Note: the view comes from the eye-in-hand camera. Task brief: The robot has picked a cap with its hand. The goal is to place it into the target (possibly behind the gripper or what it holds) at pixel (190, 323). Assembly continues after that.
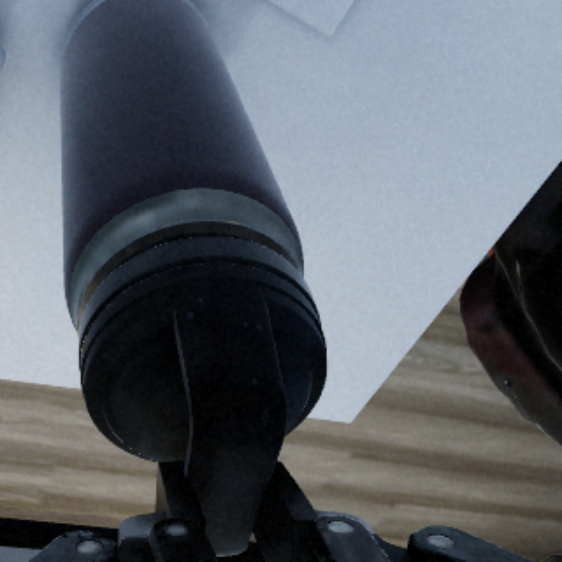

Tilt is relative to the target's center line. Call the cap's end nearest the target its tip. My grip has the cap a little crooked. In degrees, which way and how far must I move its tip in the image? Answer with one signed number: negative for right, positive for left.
2°
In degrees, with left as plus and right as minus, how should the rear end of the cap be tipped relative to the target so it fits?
-2°
